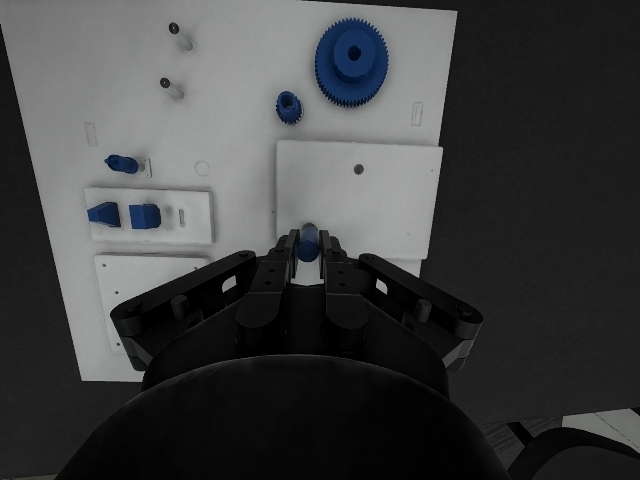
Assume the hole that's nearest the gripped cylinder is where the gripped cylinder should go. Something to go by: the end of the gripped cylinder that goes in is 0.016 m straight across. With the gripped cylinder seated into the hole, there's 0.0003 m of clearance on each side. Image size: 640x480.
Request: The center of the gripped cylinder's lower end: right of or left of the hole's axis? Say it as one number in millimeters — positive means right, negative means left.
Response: 1.3
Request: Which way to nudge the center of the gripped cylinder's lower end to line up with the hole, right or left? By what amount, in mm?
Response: left, 1.3 mm
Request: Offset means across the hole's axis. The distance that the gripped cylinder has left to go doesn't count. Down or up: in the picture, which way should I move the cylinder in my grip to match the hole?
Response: up
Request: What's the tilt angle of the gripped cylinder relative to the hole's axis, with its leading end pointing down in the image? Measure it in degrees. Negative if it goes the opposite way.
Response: -3
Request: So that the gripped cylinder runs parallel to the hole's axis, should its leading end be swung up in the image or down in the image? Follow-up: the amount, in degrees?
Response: down, 3°
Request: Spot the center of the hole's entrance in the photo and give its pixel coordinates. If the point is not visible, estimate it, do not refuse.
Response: (309, 231)
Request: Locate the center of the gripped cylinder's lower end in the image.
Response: (310, 235)
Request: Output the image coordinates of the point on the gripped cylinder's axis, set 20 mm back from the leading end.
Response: (309, 240)
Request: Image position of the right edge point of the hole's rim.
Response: (317, 231)
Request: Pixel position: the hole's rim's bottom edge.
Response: (309, 240)
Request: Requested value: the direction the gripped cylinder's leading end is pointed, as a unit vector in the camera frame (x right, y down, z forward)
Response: [-0.01, -0.26, 0.97]
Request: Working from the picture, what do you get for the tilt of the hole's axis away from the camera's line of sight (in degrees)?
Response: 9°
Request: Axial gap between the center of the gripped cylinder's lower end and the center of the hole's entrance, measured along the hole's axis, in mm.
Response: Unclear from nearly end-on: about 4 to 24 mm. A side view would settle it.
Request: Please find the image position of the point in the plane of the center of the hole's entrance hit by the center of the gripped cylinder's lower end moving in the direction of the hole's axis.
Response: (310, 233)
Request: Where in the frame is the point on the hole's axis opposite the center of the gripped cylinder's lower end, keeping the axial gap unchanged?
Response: (308, 233)
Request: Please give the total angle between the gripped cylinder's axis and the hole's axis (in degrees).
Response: 3°
